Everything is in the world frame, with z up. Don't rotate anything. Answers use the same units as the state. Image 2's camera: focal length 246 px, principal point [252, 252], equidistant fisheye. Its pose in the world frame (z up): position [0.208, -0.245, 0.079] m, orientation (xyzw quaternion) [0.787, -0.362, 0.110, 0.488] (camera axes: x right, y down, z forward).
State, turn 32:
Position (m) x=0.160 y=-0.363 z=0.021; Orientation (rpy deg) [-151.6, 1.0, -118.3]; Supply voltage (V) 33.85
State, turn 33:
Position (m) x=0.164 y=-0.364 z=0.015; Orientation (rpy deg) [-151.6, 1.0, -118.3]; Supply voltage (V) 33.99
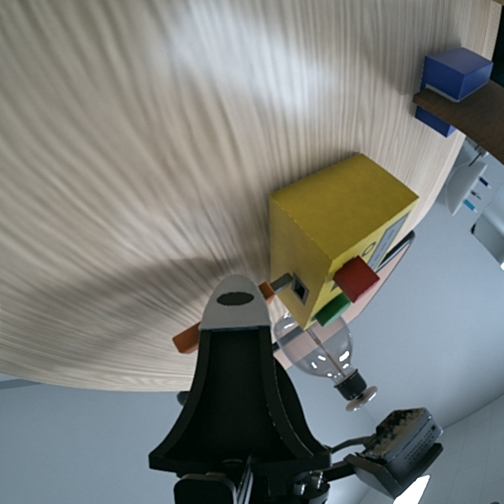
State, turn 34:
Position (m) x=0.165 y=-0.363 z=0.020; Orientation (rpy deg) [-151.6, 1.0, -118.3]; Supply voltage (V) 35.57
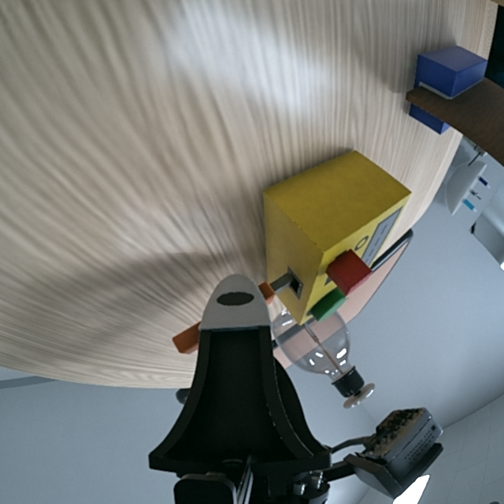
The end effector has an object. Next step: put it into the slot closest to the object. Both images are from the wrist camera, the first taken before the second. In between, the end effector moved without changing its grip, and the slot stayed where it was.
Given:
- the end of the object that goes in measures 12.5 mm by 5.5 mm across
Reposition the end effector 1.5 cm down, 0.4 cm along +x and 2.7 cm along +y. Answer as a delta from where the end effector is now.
x=0.004 y=0.027 z=-0.015

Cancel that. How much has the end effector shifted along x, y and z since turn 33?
x=0.001 y=0.001 z=0.005

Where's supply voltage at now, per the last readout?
35.57 V
